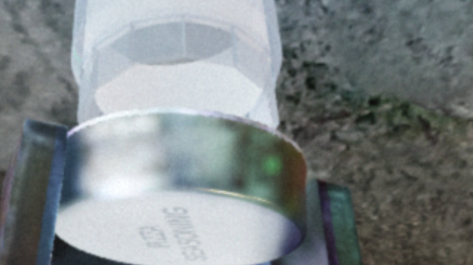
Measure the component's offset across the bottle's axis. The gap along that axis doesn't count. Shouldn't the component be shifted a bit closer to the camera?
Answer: No
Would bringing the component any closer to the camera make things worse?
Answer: Yes
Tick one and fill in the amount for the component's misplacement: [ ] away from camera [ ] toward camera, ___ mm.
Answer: Toward camera, 2 mm
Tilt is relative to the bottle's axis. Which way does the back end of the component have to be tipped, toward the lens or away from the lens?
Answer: Toward the lens
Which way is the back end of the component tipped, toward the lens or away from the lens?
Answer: Away from the lens
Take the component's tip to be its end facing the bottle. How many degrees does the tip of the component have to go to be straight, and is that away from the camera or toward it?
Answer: 13°, away from the camera
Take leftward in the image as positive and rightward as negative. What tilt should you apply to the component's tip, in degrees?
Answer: 5°
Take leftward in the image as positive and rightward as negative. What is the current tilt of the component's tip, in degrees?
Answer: -5°
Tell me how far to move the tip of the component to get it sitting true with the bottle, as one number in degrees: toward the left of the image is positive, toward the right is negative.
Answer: 5°
